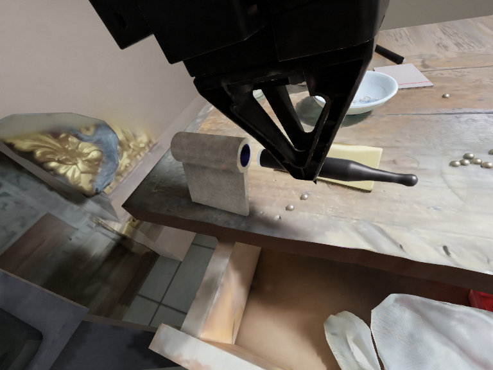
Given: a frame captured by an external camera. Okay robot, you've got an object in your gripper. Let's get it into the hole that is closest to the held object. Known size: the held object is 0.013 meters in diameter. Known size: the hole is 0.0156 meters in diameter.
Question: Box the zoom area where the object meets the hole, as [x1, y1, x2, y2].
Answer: [210, 110, 310, 210]
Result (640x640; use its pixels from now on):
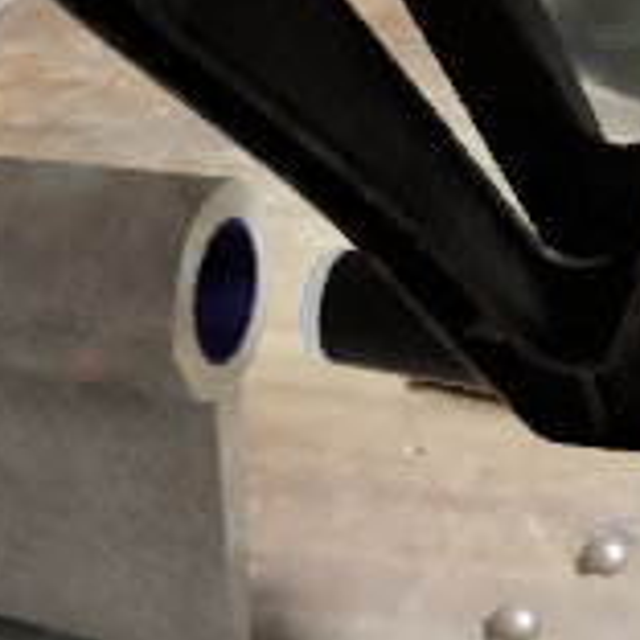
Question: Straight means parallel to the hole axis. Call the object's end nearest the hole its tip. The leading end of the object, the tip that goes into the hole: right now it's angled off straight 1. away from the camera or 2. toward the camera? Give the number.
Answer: 1
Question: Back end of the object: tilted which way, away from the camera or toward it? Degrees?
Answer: Toward the camera, 5°
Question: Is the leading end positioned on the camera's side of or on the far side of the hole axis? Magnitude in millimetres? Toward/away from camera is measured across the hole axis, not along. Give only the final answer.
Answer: camera's side, 0.6 mm
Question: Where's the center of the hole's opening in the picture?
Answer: (227,292)
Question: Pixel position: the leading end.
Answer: (316,302)
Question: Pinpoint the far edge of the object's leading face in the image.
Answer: (338,305)
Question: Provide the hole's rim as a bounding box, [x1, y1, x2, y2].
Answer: [196, 224, 256, 359]
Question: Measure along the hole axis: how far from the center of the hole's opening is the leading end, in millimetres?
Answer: 11.3 mm
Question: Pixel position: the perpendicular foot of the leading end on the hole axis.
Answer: (317,304)
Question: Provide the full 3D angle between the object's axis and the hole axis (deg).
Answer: 5°
